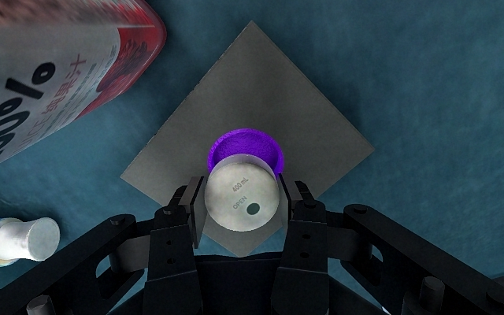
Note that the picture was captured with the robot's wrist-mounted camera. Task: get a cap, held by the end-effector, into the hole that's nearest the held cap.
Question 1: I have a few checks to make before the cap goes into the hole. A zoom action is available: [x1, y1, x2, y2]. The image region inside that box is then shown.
[180, 100, 340, 260]
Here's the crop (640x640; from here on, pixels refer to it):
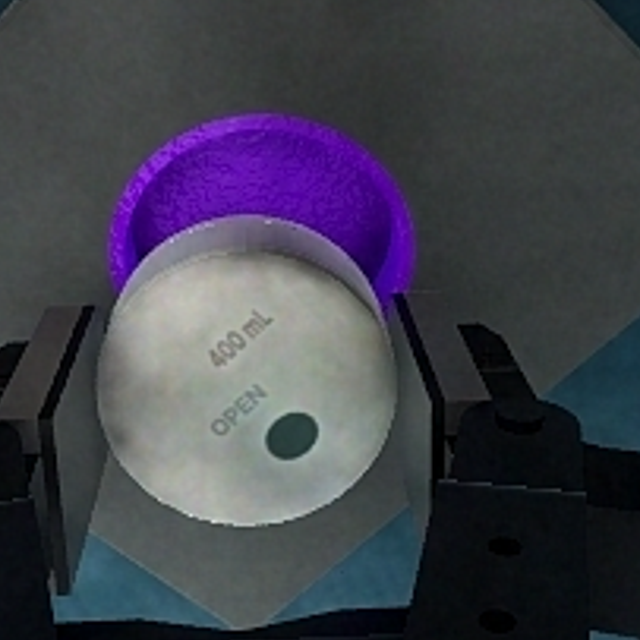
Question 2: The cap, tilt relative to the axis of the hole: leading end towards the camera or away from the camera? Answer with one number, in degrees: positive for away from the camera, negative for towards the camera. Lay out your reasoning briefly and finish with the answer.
Leading end at (247, 346)
10 mm back along its center line: (247, 373)
If it were straight, that would be at (247, 383)
The difference has a component of 10.0 px towards the camera
At about 6.06 px/mm, that's 10.0 / 6.06 = 1.7 mm
Its back end leans asin(1.7 / 10) = 10° that way, so its leading end points away from the camera
So: 10
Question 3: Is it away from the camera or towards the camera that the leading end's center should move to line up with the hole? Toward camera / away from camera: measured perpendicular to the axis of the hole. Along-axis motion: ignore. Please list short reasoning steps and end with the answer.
Leading end at (247, 346), hole at (262, 258)
Gap along the axis ≈ 13.7 mm
Pushed straight in, it lands at (248, 300)
Its miss has a component of 42.2 px away from the camera
Scale that way ≈ 5.62 px/mm
Offset = 42.2 / 5.62 = 7.5 mm
So: towards
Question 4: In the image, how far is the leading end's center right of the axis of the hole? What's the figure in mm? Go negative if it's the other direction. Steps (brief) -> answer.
Leading end at (247, 346), hole at (262, 258)
Gap along the axis ≈ 13.7 mm
Pushed straight in, it lands at (248, 300)
Its miss has a component of 13.6 px left
Scale that way ≈ 6.38 px/mm
Offset = 13.6 / 6.38 = 2.1 mm
So: -2.1
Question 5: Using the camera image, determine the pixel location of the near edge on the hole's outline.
(263, 129)
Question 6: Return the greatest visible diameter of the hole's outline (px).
275 px
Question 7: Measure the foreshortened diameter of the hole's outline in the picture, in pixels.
243 px
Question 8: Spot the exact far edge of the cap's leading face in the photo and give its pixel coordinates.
(247, 469)
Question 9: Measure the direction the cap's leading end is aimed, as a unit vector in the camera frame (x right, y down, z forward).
[-0.03, -0.28, 0.96]
